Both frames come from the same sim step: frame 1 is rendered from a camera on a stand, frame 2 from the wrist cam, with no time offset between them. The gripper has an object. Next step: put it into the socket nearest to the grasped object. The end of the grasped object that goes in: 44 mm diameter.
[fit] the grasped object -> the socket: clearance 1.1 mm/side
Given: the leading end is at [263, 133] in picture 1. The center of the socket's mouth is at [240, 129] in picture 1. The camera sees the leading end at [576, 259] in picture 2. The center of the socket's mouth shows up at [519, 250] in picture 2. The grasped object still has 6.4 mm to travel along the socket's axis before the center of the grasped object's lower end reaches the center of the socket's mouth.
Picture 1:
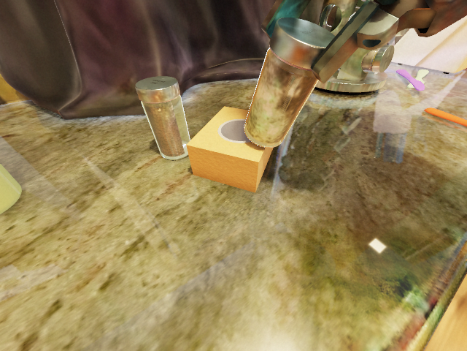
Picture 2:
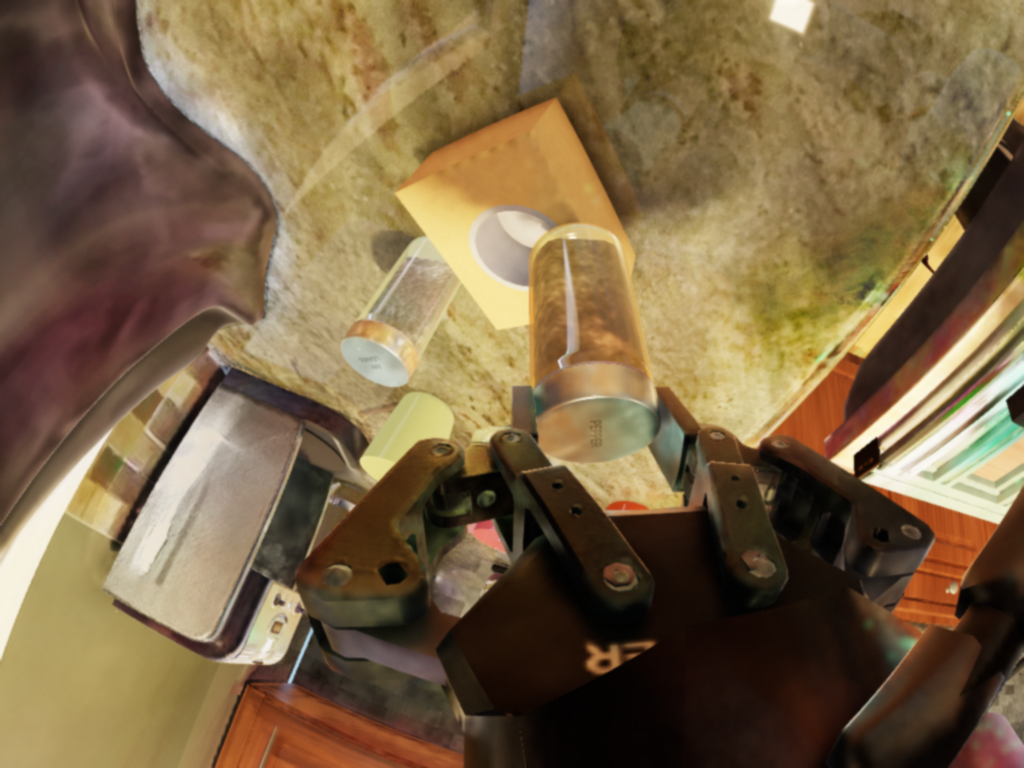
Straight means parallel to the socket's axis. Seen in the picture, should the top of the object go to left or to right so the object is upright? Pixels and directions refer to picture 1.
left

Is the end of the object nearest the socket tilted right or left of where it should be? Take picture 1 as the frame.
left

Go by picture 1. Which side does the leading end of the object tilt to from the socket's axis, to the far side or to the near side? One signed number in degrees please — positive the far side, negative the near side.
+11

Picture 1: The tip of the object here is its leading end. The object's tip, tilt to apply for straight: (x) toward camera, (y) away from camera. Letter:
x

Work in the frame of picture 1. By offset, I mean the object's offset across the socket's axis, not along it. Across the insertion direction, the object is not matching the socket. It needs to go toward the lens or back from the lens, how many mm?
Back from the lens, 16 mm.

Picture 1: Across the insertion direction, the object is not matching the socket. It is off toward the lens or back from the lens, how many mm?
Toward the lens, 16 mm.
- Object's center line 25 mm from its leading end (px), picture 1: [271, 114]
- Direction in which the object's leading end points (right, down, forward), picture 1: [-0.19, 0.53, 0.83]
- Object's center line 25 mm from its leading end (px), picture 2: [581, 296]
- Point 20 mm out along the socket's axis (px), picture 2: [506, 276]
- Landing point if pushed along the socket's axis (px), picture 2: [579, 251]
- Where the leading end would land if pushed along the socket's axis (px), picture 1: [262, 138]
